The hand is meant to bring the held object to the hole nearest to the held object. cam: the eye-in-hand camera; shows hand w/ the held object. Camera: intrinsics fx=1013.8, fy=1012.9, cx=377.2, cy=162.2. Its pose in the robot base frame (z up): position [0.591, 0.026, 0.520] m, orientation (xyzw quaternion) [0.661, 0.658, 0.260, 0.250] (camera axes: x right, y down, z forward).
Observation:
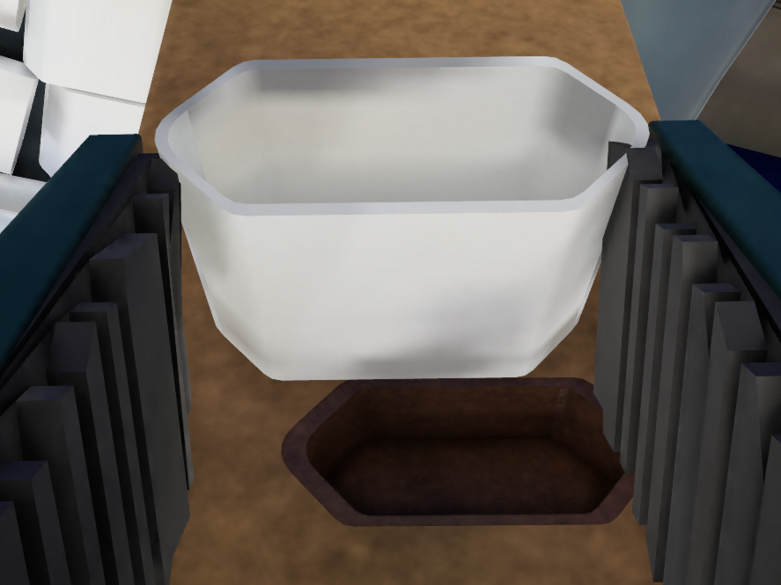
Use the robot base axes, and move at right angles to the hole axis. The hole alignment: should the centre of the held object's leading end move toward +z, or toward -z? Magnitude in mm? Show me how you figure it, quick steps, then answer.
Move to the right ≈ 8.8 mm, along [0.00, 0.99, 0.11]
Move further from the camera ≈ 4.1 mm, along [0.00, 0.11, -0.99]
z: 8.8 × 0.11 + 4.1 × -0.99 = -3.1 mm
=> -z, 3.1 mm
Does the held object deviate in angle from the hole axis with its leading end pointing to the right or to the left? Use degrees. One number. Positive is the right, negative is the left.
-1
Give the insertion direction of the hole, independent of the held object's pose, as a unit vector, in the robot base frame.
[1.00, 0.00, 0.00]
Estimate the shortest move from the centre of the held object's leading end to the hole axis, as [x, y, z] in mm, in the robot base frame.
[0.0, 9.2, -3.1]
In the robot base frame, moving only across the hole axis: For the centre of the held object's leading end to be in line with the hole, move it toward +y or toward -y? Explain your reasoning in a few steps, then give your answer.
Move to the right ≈ 8.8 mm, along [0.00, 0.99, 0.11]
Move further from the camera ≈ 4.1 mm, along [0.00, 0.11, -0.99]
y: 8.8 × 0.99 + 4.1 × 0.11 = 9.2 mm
=> +y
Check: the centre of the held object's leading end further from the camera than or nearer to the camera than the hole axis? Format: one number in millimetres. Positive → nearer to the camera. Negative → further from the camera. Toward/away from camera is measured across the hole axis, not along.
+4.1
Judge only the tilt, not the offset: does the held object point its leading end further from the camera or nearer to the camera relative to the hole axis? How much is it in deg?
Further, 14°
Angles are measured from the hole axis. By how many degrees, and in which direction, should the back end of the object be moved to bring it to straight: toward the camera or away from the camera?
14°, away from the camera
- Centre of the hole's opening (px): (470, 447)
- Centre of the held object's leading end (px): (396, 315)
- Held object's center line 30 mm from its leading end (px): (401, 141)
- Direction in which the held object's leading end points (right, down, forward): [0.00, 0.55, 0.84]
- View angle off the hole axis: 32°
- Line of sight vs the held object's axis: 25°
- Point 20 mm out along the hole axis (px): (482, 343)
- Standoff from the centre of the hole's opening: 28.5 mm
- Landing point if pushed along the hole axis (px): (393, 471)
